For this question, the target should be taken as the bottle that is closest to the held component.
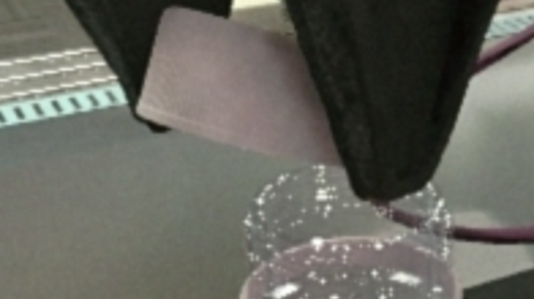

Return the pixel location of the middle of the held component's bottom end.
(256,140)
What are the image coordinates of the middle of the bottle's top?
(347,203)
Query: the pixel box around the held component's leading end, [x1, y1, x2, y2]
[136, 110, 370, 170]
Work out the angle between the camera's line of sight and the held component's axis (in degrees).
85
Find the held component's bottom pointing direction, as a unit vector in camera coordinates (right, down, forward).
[-0.25, 0.96, 0.10]
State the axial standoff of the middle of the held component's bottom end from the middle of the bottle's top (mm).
7.0
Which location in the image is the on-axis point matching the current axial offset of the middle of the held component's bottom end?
(345,154)
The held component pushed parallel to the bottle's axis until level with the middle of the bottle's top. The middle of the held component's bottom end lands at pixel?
(260,188)
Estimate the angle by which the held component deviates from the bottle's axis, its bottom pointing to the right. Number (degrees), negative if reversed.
-17
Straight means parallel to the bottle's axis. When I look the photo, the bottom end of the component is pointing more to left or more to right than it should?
left
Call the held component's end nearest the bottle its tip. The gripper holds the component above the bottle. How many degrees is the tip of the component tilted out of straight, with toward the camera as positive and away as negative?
+20°
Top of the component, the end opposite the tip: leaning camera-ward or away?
Away
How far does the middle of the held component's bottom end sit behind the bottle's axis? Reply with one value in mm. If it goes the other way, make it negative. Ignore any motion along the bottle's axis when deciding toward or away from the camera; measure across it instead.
+5.7
